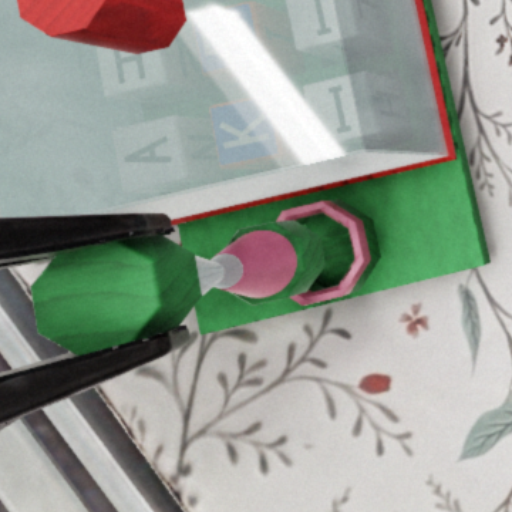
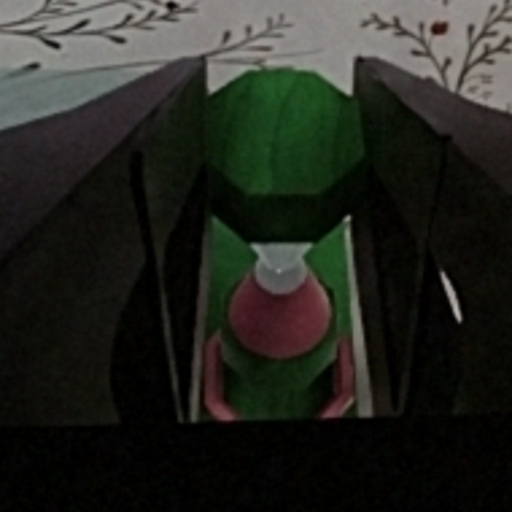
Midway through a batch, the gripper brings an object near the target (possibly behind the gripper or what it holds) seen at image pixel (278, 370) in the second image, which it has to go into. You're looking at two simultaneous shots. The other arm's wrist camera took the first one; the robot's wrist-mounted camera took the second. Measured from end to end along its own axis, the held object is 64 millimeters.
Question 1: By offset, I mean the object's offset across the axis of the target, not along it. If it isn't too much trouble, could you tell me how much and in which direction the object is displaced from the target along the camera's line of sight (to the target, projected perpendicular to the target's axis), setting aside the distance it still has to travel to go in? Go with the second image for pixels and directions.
2.3 mm away from the camera

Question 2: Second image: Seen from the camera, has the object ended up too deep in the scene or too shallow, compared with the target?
Too deep

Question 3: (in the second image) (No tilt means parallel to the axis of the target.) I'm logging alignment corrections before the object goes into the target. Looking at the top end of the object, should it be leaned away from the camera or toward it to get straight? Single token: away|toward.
toward

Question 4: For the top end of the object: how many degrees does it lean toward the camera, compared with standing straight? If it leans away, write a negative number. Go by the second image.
-8°
